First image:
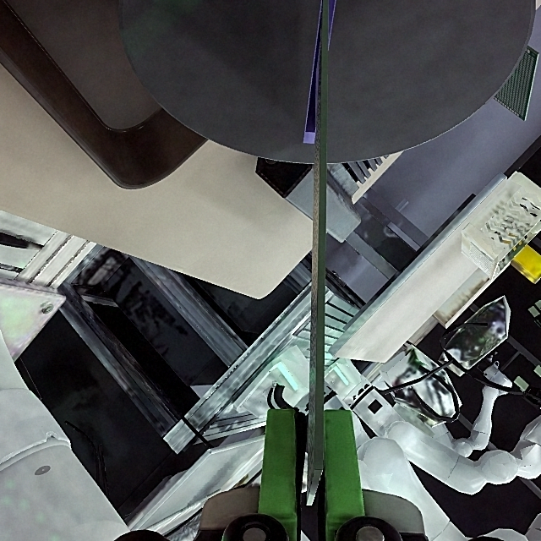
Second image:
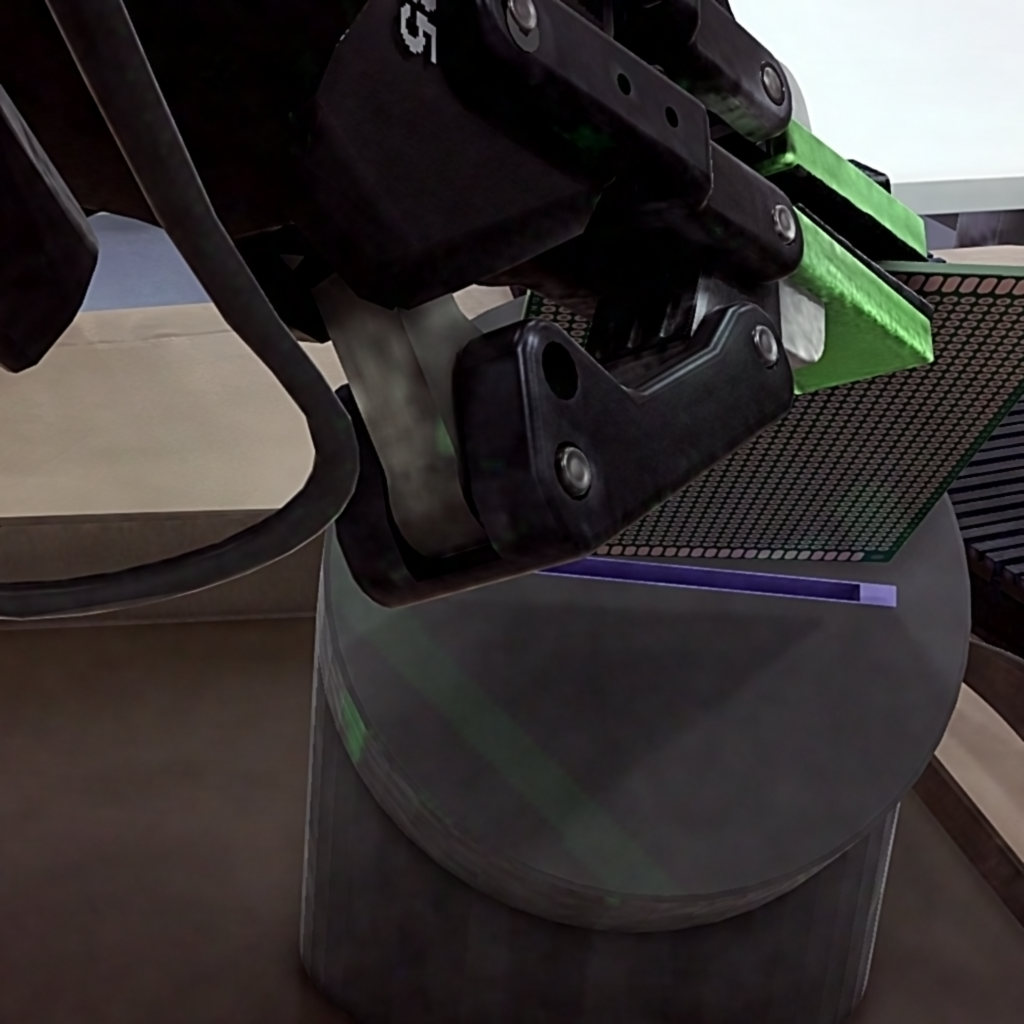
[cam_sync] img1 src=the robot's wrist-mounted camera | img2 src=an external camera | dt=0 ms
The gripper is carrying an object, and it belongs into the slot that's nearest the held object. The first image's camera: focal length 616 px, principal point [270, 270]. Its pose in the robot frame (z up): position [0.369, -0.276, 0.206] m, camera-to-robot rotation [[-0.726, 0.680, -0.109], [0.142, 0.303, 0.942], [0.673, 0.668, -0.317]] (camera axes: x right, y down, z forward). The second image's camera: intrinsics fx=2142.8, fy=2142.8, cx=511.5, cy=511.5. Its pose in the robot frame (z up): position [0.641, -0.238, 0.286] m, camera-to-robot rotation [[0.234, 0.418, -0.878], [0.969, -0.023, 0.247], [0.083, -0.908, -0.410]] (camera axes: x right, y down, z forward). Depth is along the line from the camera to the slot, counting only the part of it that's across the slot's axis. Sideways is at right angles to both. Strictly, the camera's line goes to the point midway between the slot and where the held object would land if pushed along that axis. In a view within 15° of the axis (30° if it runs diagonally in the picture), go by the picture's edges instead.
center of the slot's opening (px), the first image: [321, 54]
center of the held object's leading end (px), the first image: [320, 90]
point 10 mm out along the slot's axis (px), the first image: [320, 79]
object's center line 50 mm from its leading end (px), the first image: [317, 229]
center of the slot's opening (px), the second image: [653, 573]
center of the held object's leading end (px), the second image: [680, 553]
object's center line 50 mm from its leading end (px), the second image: [731, 455]
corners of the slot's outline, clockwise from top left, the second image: [442, 544], [860, 584], [860, 601], [441, 562]
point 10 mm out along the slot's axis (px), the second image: [662, 556]
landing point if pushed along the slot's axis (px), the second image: [668, 574]
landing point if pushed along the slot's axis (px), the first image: [320, 61]
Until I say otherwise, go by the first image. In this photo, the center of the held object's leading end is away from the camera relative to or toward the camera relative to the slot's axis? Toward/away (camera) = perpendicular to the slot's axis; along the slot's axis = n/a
away
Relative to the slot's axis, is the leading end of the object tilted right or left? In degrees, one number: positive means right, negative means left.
0
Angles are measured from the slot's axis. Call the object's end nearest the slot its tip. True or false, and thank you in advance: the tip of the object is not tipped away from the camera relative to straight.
False
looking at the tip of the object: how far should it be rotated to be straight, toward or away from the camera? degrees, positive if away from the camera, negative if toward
-2°
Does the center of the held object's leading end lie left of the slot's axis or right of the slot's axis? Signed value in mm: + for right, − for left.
0
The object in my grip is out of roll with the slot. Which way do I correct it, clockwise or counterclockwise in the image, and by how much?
Clockwise, by 4°.
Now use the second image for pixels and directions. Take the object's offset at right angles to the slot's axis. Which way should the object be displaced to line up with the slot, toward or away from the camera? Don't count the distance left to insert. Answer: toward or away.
toward
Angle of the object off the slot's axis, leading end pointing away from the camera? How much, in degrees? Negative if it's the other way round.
1
